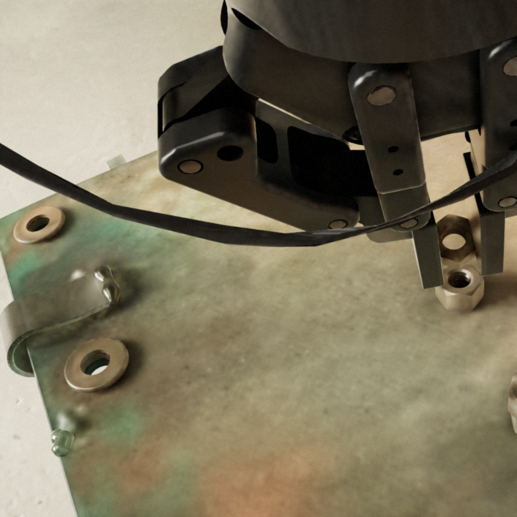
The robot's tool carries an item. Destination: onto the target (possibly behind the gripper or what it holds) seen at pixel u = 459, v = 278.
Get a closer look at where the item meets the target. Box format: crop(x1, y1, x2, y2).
crop(377, 220, 517, 360)
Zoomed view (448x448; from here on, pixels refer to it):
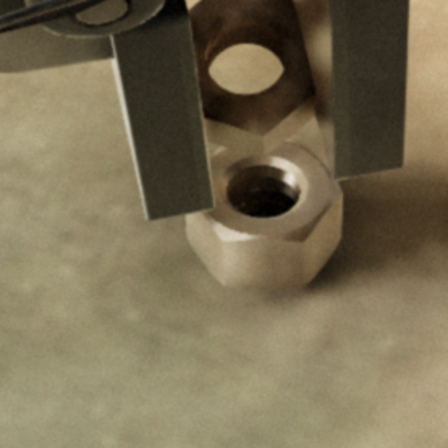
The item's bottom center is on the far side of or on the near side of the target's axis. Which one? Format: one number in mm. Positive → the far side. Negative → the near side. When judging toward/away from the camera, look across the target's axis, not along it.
-2.0
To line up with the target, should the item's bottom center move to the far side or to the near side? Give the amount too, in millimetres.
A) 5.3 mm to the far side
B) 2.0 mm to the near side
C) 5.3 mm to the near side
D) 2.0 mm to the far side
D
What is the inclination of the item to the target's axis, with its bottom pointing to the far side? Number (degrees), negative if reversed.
27.4
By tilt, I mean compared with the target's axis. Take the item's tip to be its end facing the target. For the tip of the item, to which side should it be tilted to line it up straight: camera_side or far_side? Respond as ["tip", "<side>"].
["tip", "camera_side"]
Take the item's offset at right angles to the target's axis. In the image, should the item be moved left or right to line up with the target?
Right
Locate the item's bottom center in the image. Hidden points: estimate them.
(246, 81)
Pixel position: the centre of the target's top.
(263, 186)
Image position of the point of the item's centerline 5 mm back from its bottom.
(245, 66)
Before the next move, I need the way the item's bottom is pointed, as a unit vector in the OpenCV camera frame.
[0.25, 0.28, 0.93]
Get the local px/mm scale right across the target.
9.7
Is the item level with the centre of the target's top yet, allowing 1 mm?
no
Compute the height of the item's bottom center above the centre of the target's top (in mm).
17.9 mm
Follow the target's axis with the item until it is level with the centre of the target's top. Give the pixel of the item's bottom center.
(248, 200)
